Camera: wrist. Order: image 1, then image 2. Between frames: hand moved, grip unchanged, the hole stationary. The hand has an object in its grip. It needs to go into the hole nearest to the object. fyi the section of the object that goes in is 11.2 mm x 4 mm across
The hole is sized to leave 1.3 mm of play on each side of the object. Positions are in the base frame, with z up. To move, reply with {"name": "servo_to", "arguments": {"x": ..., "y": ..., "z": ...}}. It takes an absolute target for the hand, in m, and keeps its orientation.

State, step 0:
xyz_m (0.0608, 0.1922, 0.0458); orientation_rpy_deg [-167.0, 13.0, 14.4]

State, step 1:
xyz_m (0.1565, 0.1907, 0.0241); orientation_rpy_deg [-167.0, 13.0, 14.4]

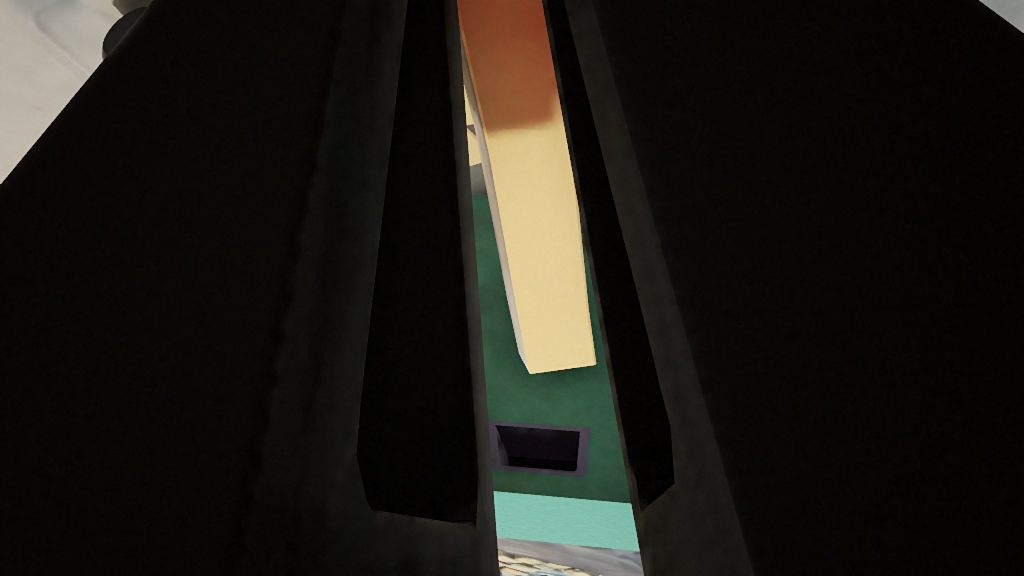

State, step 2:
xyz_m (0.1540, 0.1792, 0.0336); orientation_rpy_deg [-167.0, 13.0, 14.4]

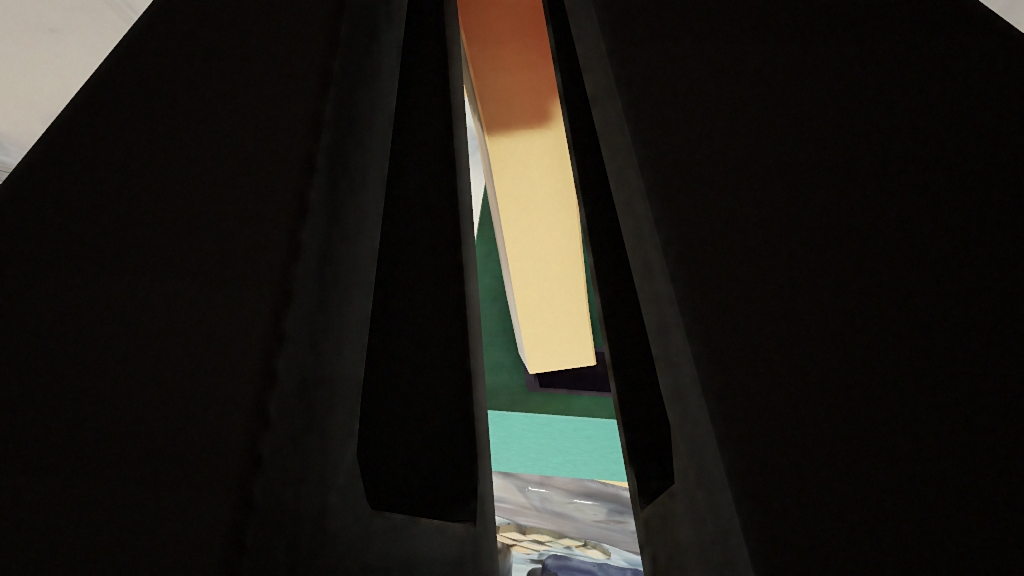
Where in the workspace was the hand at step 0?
(0.0608, 0.1922, 0.0458)
